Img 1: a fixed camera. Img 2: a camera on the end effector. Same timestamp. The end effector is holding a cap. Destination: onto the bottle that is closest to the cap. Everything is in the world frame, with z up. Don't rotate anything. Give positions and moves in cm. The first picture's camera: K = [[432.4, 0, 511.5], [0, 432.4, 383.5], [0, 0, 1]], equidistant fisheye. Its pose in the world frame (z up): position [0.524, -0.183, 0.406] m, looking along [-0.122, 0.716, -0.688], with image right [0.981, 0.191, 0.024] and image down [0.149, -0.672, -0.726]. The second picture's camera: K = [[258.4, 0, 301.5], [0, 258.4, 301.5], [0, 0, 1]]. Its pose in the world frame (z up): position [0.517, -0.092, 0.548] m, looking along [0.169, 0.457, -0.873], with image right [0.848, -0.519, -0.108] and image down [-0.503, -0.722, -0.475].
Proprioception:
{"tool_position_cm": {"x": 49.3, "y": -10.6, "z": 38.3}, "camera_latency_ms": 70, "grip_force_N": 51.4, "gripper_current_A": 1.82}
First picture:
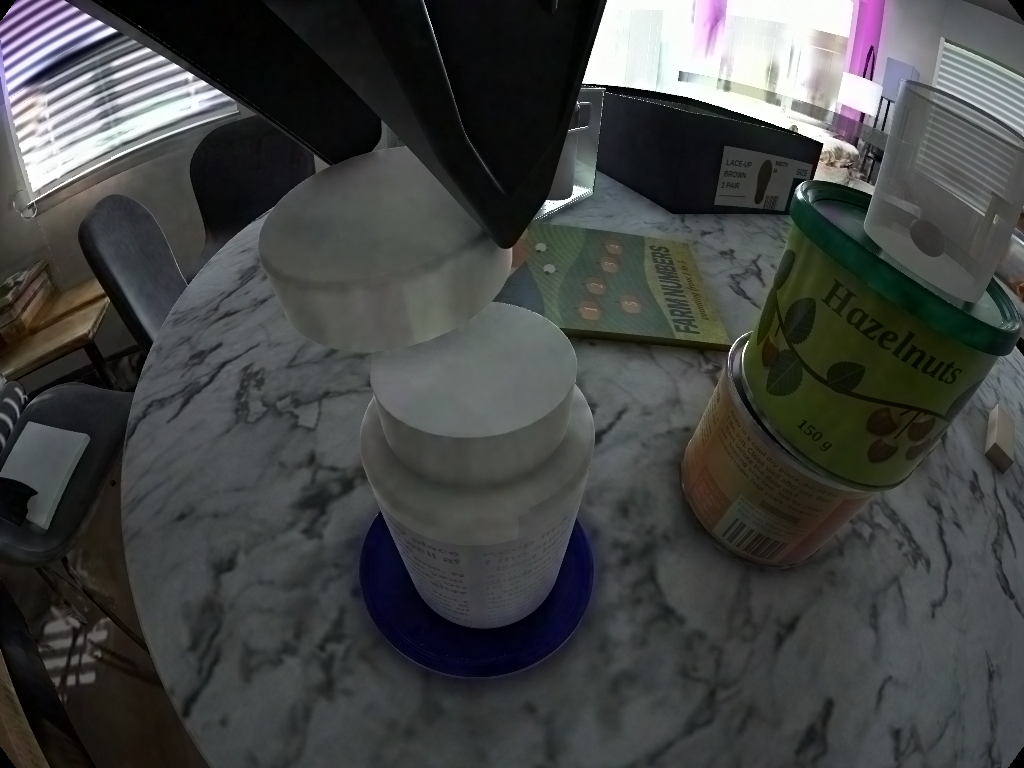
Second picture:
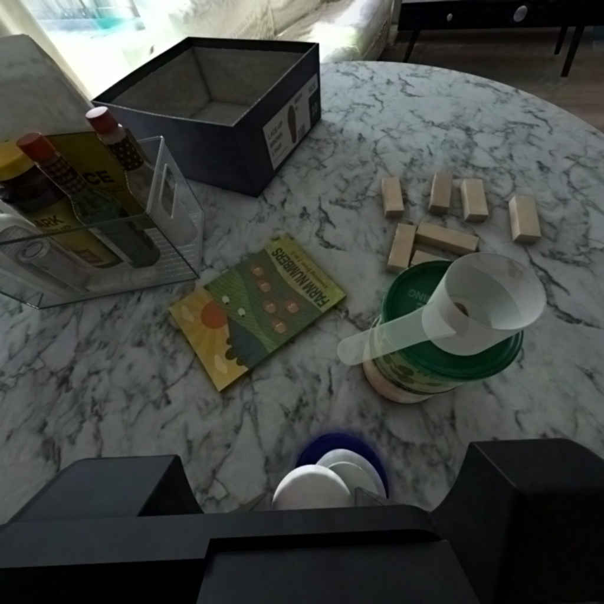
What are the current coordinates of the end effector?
{"x": 49.3, "y": -10.6, "z": 38.3}
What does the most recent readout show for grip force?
51.4 N
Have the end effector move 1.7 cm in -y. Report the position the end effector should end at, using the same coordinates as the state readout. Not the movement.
{"x": 49.3, "y": -12.3, "z": 38.3}
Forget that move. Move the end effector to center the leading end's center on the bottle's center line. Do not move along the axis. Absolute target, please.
{"x": 51.1, "y": -11.4, "z": 38.3}
